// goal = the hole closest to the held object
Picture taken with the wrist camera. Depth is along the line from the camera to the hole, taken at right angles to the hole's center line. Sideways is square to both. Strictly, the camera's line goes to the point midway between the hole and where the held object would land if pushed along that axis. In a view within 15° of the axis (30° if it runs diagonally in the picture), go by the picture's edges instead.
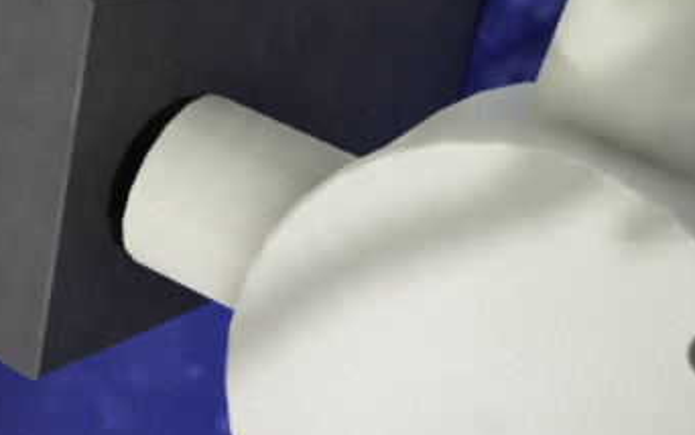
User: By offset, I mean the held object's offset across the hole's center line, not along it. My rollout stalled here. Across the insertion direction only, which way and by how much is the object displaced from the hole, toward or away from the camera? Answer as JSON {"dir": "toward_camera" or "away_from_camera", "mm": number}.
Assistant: {"dir": "toward_camera", "mm": 6.9}
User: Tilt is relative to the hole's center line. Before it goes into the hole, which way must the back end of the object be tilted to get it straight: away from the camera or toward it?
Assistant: The back end must be tilted 14.0° toward the camera.
